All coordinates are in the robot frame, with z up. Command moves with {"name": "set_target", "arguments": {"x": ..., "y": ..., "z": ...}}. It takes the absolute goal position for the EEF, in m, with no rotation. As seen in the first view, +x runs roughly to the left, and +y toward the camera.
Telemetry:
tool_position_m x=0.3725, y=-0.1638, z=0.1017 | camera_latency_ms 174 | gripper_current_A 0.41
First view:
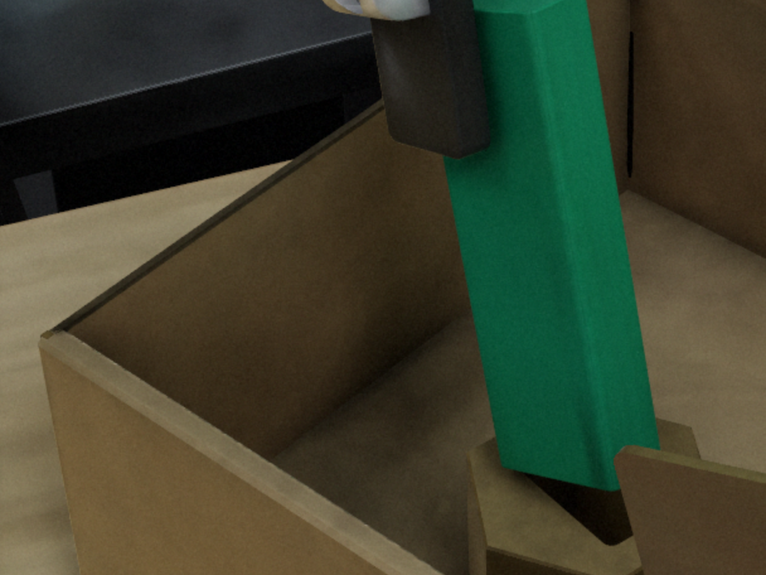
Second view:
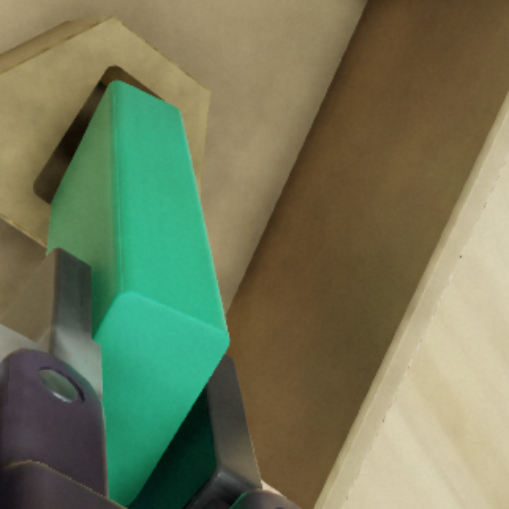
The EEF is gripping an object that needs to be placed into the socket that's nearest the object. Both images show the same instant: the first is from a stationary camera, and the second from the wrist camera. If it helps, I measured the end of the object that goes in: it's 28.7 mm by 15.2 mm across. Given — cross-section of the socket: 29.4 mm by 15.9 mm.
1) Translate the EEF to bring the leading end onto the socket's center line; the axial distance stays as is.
{"name": "set_target", "arguments": {"x": 0.3706, "y": -0.1642, "z": 0.1017}}
